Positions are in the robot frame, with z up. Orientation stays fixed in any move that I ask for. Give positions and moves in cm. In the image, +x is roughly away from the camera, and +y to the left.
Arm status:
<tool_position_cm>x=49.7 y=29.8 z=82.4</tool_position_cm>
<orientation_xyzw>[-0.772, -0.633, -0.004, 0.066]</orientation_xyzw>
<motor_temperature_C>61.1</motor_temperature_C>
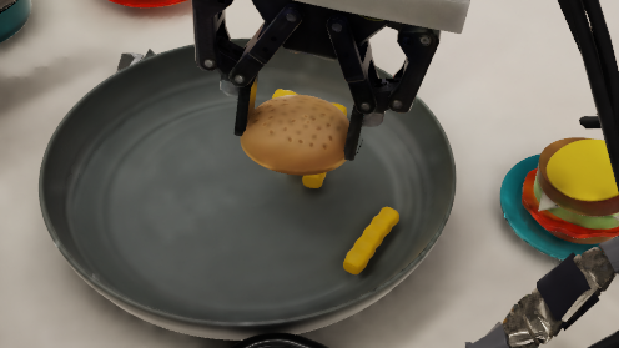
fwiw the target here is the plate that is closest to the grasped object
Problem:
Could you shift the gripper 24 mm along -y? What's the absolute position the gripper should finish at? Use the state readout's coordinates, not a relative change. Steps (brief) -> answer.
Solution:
Now at x=49.7 y=29.8 z=82.4
Move by x=0.0 y=-2.4 z=0.0
x: 49.7 + 0.0 = 49.7
y: 29.8 - 2.4 = 27.4
z: 82.4 + 0.0 = 82.4
Final answer: x=49.7 y=27.4 z=82.4
